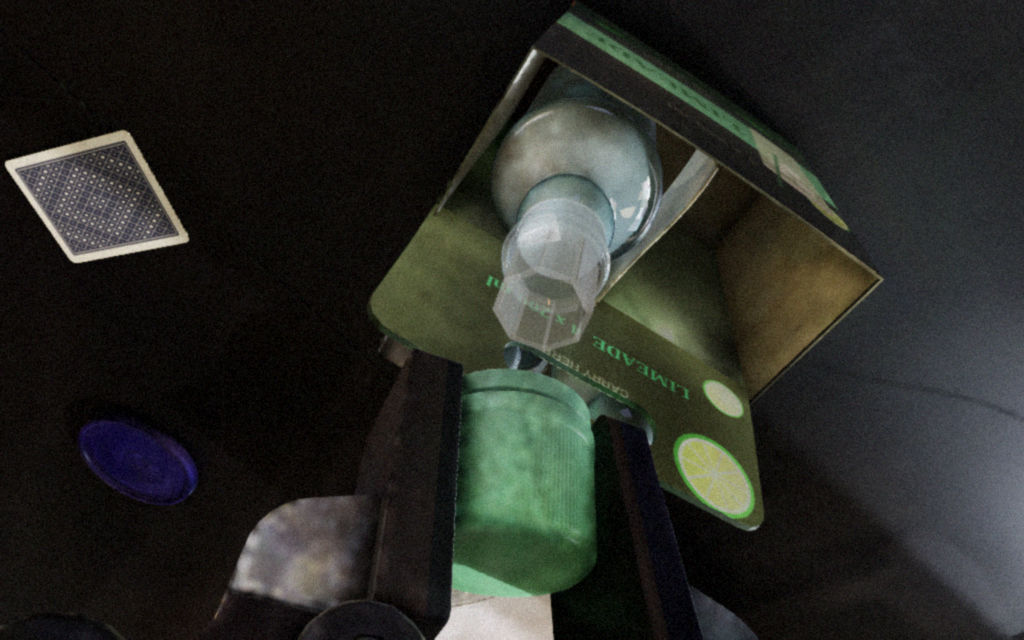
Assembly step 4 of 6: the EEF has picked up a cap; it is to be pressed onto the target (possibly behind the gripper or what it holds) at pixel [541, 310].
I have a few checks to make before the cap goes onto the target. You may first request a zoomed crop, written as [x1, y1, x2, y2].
[340, 200, 770, 630]
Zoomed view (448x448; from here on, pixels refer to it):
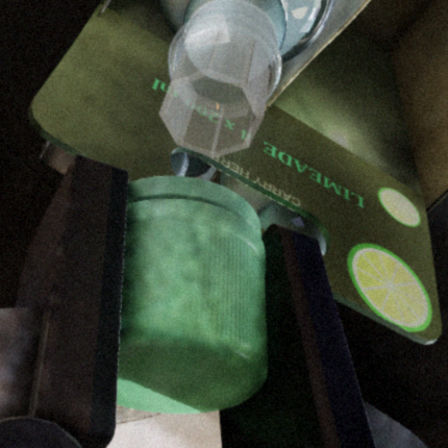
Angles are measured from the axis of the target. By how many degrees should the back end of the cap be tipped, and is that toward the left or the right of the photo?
9.6°, toward the left.
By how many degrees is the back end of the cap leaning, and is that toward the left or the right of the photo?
9.6°, toward the right.
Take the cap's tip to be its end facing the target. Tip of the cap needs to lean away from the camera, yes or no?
Yes
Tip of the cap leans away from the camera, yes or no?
No
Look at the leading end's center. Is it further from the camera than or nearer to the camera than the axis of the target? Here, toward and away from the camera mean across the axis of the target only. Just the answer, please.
Nearer
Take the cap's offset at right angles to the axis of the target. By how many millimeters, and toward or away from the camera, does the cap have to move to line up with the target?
2 mm away from the camera.
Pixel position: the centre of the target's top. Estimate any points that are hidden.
(210, 115)
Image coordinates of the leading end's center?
(176, 228)
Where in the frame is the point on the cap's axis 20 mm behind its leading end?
(167, 359)
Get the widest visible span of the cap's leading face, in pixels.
168 px
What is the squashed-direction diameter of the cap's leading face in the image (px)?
97 px
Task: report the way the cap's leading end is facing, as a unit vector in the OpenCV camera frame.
[0.05, -0.72, 0.70]
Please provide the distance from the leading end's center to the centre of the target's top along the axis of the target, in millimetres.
35 mm
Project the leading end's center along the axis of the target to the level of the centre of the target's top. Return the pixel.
(210, 106)
